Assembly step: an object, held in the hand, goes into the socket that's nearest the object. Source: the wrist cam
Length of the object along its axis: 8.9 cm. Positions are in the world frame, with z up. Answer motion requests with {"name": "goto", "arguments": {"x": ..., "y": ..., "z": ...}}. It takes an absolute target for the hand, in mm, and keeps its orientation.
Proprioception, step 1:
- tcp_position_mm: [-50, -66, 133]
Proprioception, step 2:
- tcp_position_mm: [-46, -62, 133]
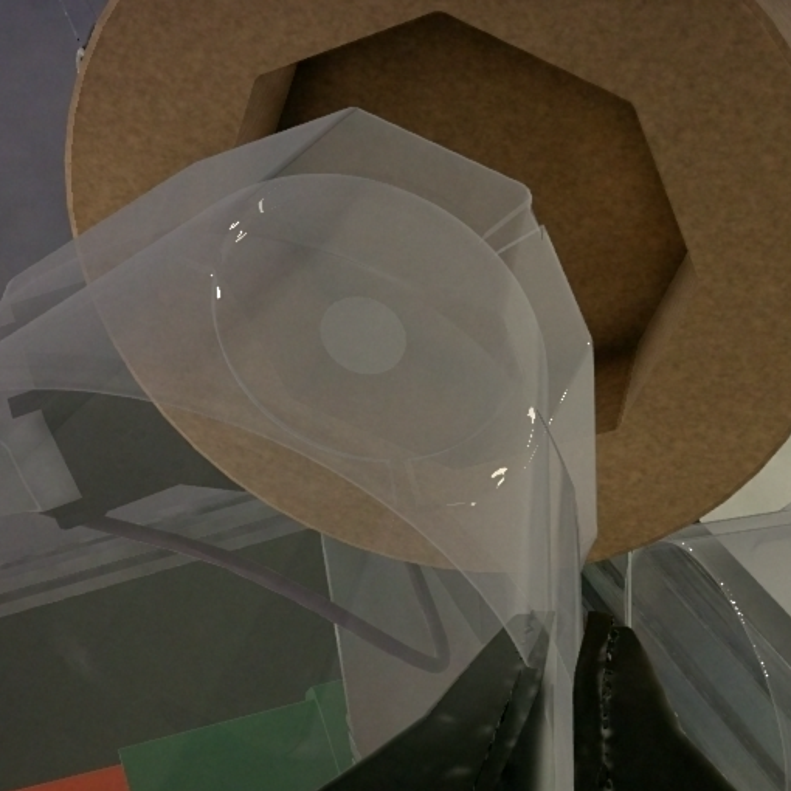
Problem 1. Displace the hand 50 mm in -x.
{"name": "goto", "arguments": {"x": -96, "y": -62, "z": 133}}
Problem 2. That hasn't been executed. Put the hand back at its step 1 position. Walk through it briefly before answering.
Now at [-46, -62, 133]
Move by [-4, -4, 0]
x: -46 - 4 = -50
y: -62 - 4 = -66
z: 133 + 0 = 133
Final answer: {"name": "goto", "arguments": {"x": -50, "y": -66, "z": 133}}
